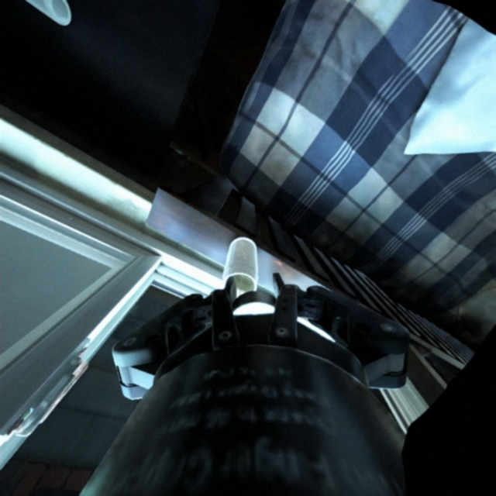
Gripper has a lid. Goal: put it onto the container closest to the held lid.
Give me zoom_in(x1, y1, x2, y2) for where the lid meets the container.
zoom_in(200, 230, 330, 360)
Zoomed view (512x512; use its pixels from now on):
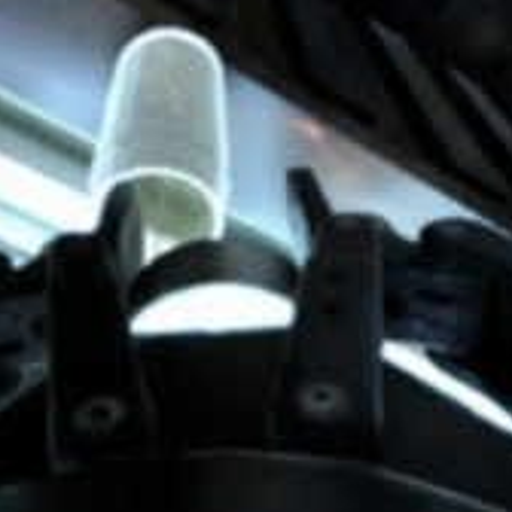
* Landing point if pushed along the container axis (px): (216, 208)
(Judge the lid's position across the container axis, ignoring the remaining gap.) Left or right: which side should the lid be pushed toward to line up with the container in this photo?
left
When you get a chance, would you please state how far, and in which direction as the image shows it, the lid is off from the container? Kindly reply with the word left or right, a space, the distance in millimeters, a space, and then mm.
right 17 mm
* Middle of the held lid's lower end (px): (219, 310)
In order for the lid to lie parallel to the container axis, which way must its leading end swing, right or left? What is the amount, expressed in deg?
0°
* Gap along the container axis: 35 mm
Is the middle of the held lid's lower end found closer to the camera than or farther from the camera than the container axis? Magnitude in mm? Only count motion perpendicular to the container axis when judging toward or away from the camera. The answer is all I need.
5 mm closer
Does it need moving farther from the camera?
Yes.
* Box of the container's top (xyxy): [89, 168, 222, 268]
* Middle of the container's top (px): (156, 220)
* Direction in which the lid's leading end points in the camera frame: [0.01, -0.44, 0.90]
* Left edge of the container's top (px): (88, 218)
